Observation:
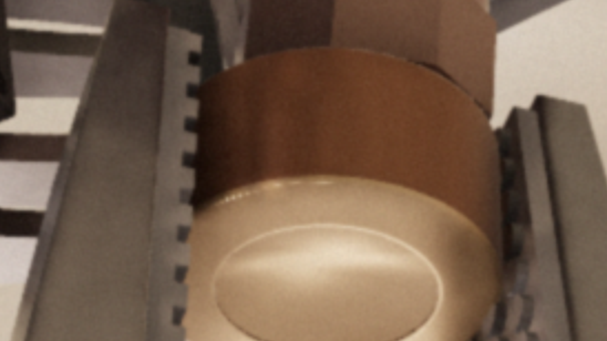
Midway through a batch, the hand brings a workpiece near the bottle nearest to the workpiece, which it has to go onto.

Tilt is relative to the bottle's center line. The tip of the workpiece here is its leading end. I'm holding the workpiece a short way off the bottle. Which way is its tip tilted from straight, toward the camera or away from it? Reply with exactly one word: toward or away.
away
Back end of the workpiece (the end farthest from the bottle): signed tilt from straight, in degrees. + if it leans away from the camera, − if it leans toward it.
-8°
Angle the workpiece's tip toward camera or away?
toward
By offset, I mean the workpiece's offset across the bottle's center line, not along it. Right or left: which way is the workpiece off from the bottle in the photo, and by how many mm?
Left, 2 mm
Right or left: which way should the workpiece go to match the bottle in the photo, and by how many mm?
Right, 2 mm
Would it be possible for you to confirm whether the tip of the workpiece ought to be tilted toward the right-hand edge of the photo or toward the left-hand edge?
It ought to be tilted toward the right-hand edge.
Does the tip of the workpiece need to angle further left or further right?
Further right
